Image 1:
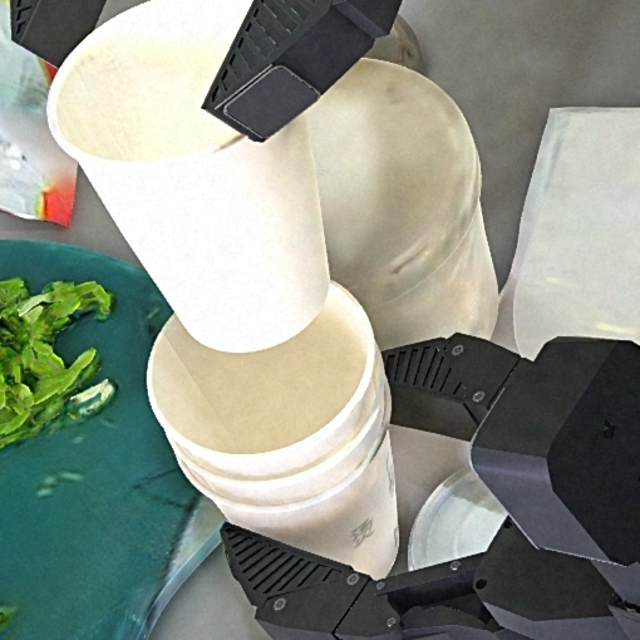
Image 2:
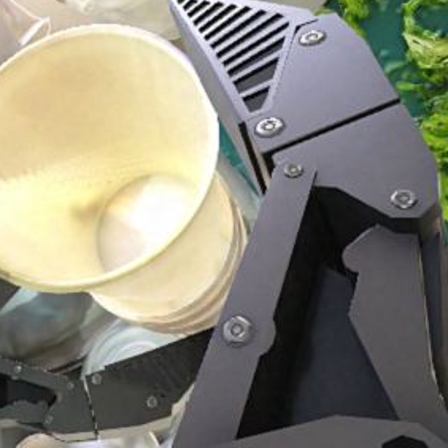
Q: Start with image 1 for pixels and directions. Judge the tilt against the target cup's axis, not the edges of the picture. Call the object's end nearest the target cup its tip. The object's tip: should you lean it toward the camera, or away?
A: away
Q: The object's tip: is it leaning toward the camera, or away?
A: toward
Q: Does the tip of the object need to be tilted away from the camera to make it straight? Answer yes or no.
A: yes
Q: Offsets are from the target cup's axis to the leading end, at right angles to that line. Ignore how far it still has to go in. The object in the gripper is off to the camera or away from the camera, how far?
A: Away from the camera, 12.1 mm.
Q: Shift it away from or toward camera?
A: Toward
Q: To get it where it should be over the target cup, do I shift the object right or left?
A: left
